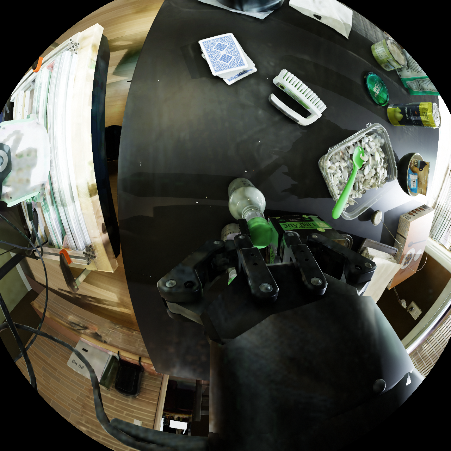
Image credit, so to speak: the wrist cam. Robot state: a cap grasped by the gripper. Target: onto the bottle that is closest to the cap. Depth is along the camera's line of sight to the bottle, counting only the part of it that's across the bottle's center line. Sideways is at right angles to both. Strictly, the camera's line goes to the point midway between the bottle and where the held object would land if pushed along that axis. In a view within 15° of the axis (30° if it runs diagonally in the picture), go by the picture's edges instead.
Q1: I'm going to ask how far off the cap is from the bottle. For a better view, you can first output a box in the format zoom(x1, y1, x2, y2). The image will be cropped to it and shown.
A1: zoom(200, 170, 300, 270)
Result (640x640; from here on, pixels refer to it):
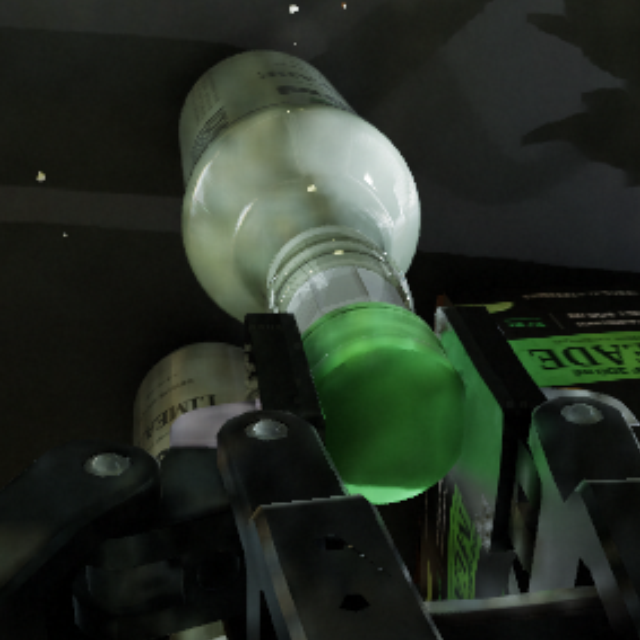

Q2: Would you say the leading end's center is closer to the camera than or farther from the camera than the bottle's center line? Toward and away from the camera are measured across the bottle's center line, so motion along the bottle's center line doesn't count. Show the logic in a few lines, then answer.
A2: Leading end at [365, 376], bottle at [358, 356]
Gap along the axis ≈ 1.8 mm
Pushed straight on, it lands at [363, 371]
Its miss has a component of 16.1 px farther from the camera
Scale that way ≈ 5.78 px/mm
Offset = 16.1 / 5.78 = 2.8 mm
=> farther

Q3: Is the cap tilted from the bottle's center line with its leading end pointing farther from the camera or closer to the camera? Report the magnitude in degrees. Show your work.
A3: If it were straight, the cap would be seen about 28° from end-on
It's seen about 27° from end-on
Its tail end leans 28 - 27 = 1° closer to the camera, so its leading end points farther from the camera
=> farther, 1 degree

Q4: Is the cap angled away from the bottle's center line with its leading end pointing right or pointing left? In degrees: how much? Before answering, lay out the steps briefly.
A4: Leading end at [365, 376]
10 mm back along its center line: [376, 406]
If it were straight, that would be at [377, 406]
The difference has a component of 0.2 px left
At about 6.88 px/mm, that's 0.2 / 6.88 = 0.0 mm
Its tail end leans asin(0.0 / 10) = 0° that way
=> 0 degrees

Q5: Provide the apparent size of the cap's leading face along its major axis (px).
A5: 163 px

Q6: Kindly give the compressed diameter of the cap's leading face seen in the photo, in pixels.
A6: 144 px

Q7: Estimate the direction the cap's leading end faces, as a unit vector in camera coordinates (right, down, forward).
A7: [-0.01, -0.41, 0.91]
